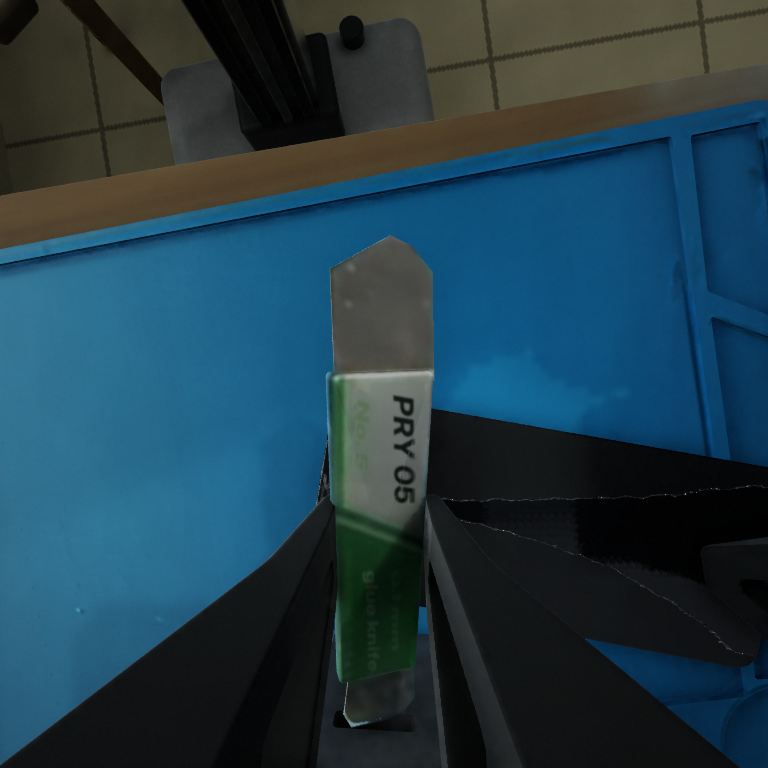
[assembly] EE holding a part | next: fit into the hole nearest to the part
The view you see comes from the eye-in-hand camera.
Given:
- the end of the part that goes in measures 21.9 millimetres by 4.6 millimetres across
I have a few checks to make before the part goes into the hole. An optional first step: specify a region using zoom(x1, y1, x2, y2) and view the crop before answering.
zoom(190, 388, 570, 768)
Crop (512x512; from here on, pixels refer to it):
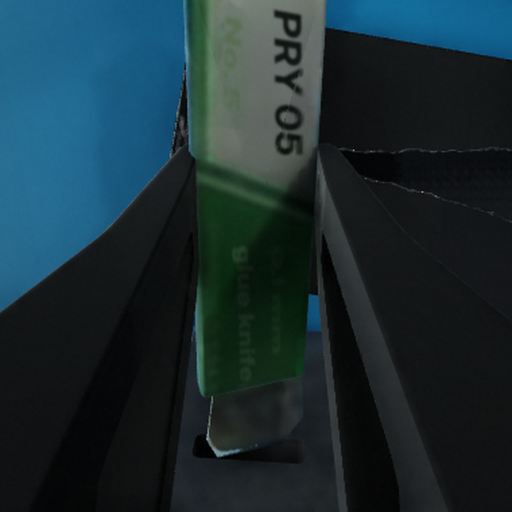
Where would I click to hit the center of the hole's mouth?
[250, 448]
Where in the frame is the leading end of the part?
[252, 450]
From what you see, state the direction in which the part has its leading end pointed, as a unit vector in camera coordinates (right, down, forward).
[-0.02, 0.96, 0.30]
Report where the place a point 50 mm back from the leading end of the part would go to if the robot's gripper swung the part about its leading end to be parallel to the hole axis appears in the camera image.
[257, 209]
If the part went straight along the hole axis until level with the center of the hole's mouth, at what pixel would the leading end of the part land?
[252, 455]
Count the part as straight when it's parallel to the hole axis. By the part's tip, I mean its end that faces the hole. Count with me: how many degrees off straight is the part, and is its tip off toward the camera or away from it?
14.5 degrees, away from the camera.
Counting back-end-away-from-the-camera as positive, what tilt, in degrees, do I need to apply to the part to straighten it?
14.5 degrees
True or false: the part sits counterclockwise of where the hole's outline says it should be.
True.
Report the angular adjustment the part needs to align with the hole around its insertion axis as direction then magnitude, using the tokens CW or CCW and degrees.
CW 21.7
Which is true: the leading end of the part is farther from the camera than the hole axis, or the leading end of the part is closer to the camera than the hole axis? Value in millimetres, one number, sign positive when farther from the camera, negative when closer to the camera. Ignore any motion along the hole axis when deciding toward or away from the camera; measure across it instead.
-1.8
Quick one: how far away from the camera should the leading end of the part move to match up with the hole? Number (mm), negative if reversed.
1.8
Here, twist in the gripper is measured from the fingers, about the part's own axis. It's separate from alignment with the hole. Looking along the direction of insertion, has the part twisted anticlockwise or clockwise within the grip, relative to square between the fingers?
anticlockwise
